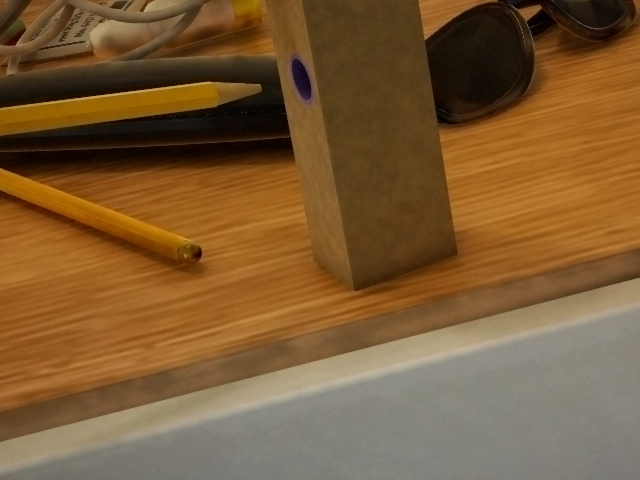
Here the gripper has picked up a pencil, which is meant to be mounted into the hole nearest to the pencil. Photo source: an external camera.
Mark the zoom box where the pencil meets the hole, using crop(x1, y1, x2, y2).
crop(180, 0, 360, 180)
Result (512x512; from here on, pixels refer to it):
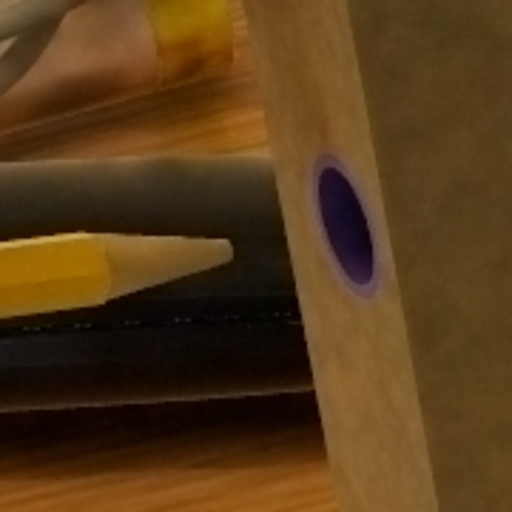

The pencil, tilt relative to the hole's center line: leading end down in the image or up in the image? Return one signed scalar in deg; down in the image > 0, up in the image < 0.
9.4

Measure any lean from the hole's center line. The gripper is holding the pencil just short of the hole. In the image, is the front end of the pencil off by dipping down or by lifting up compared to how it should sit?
down

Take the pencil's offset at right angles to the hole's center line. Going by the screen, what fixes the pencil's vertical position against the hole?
Bring it lower

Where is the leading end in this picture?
[228, 250]

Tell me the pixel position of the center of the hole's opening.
[346, 226]

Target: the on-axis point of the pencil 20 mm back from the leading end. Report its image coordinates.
[43, 274]

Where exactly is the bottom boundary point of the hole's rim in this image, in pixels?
[364, 285]

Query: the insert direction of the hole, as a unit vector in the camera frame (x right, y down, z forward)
[0.89, -0.31, 0.33]

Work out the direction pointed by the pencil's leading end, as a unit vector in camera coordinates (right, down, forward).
[0.88, -0.15, 0.45]

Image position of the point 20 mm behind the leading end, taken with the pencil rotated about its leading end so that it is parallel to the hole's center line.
[42, 310]

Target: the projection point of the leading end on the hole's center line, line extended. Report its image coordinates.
[228, 264]

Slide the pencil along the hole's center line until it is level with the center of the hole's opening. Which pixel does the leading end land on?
[346, 212]
